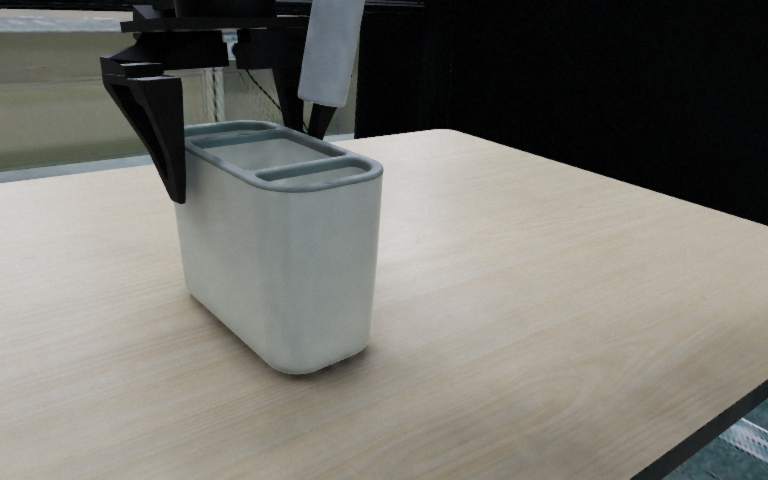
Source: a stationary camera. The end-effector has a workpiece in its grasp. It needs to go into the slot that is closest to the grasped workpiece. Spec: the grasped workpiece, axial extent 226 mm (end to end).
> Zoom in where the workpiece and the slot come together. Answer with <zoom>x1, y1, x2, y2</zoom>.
<zoom>160, 0, 470, 310</zoom>
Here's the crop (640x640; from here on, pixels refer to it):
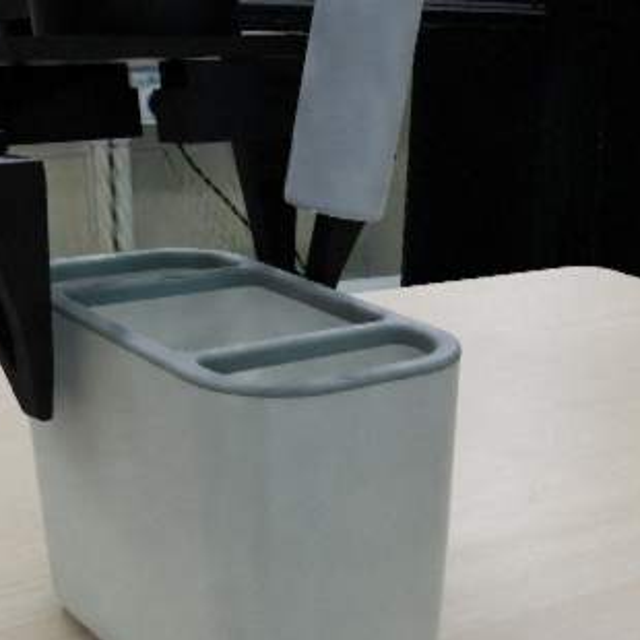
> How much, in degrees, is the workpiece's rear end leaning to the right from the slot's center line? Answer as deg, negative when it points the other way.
10
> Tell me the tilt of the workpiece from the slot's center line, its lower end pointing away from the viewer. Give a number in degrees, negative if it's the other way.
-4
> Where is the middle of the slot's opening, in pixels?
(333, 352)
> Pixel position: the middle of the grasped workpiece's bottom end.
(332, 211)
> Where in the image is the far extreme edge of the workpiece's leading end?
(332, 206)
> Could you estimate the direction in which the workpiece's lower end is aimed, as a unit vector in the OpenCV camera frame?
[-0.21, 0.93, 0.30]
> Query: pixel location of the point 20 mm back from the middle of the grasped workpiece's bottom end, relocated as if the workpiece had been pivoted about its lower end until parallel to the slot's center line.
(333, 126)
